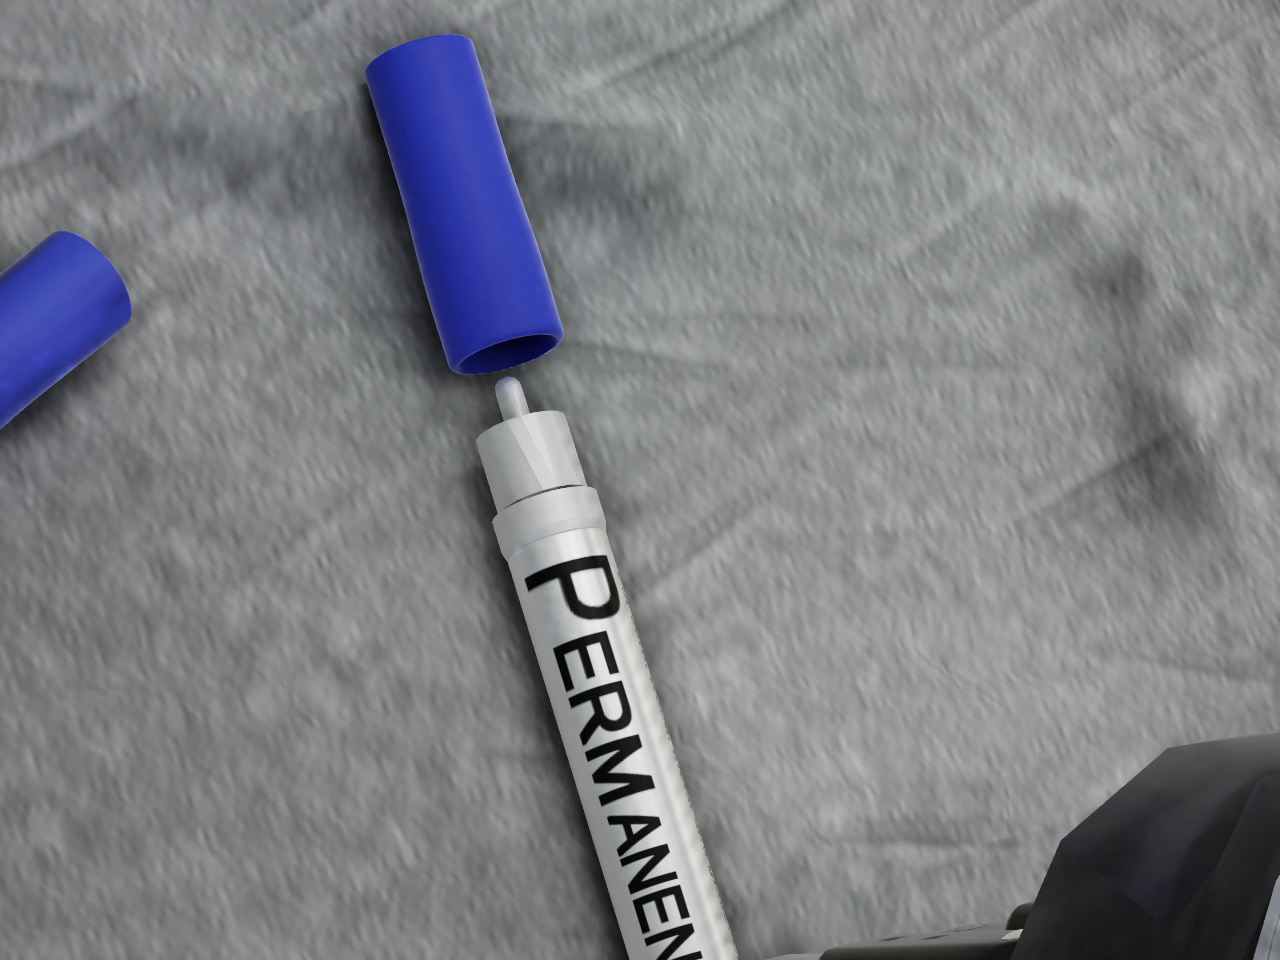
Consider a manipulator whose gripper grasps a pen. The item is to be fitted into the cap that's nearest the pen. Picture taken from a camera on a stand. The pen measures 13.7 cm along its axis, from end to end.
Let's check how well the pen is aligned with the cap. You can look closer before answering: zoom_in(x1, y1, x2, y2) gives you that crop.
zoom_in(230, 210, 720, 700)
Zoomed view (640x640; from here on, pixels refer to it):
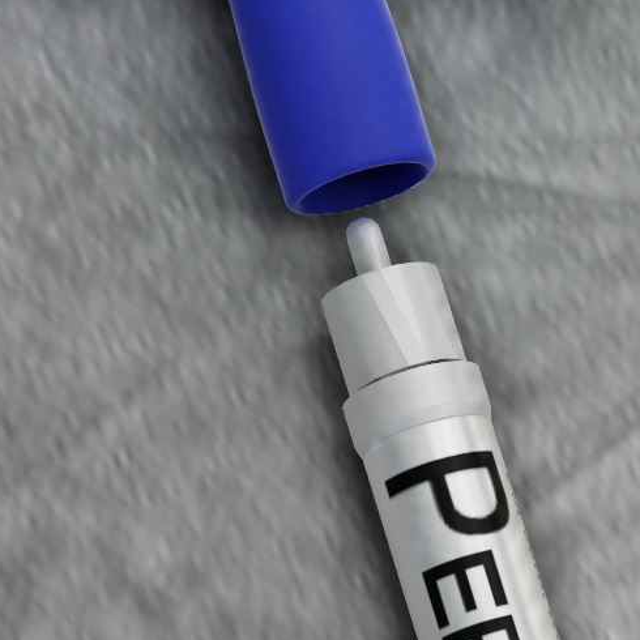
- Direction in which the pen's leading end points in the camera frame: [-0.29, -0.92, 0.25]
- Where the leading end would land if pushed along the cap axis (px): [351, 194]
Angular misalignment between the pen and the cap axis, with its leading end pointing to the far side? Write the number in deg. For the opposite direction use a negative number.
1
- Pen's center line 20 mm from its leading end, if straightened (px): [411, 394]
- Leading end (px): [358, 218]
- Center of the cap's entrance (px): [362, 188]
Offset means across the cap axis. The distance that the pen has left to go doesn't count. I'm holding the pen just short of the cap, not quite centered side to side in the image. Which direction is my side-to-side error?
Leftward.
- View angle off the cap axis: 75°
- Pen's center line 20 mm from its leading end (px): [412, 393]
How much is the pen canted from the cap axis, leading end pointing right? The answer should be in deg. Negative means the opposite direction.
0
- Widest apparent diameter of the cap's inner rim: 134 px
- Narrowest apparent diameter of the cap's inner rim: 35 px
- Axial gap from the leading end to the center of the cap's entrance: 2.8 mm
